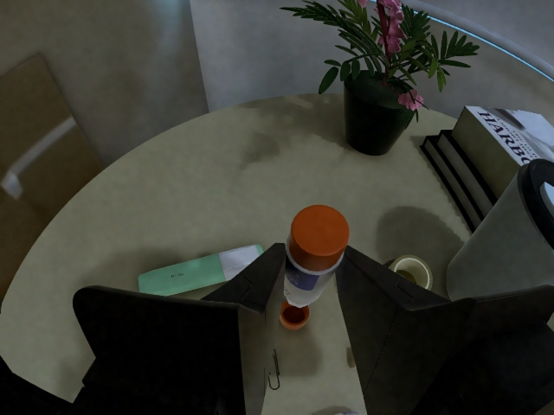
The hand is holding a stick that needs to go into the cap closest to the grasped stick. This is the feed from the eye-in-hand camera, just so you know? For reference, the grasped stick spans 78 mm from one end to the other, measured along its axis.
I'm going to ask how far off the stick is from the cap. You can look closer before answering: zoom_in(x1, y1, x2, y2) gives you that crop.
zoom_in(230, 210, 370, 350)
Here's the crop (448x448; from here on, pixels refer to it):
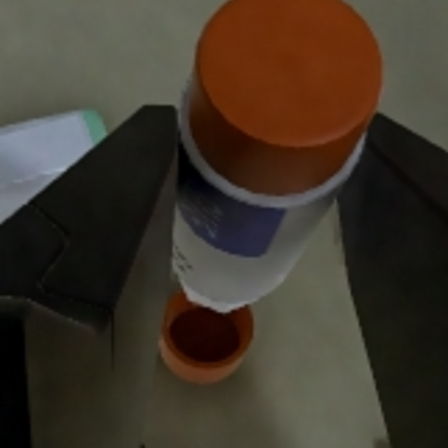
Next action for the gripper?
Tilt the stick's top 4° toward the top of the picture, pivoting on its lower end. Shift the stick 1.3 mm right and 3.3 mm toward the top of the picture. Then push it straight in.
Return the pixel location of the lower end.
[223, 266]
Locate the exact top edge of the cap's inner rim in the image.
[206, 287]
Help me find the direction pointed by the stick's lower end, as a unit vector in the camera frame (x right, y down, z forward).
[-0.01, 0.53, 0.85]
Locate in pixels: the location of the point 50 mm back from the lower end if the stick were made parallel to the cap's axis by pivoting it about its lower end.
[257, 140]
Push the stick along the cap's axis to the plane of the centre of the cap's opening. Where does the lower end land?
[202, 338]
